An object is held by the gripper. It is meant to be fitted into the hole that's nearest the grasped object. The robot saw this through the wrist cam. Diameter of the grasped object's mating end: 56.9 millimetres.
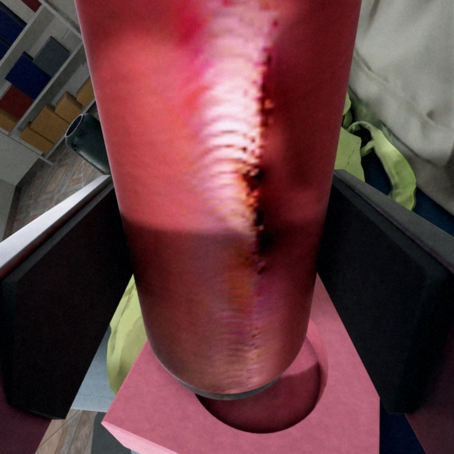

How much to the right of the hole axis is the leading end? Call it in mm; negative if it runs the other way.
-12
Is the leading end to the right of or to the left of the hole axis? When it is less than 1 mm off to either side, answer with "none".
Left
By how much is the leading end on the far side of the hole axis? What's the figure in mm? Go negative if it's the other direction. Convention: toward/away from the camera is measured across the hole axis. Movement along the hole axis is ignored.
+1
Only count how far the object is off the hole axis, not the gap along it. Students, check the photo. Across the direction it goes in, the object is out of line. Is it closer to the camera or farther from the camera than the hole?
Farther
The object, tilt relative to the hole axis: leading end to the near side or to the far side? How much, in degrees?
5 degrees to the near side
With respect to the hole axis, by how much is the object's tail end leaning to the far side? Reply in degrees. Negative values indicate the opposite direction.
+5
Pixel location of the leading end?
(226, 330)
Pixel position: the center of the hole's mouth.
(256, 351)
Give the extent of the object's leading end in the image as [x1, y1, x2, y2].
[159, 280, 294, 400]
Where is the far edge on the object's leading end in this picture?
(234, 280)
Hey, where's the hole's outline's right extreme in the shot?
(328, 360)
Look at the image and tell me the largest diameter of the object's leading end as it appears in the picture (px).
134
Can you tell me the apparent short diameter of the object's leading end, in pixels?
120
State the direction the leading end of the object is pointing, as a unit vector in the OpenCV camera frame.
[0.01, 0.77, 0.64]
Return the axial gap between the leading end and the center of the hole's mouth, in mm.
12
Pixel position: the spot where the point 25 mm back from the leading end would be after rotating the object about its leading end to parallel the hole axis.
(227, 294)
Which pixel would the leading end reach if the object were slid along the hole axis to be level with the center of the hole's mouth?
(226, 344)
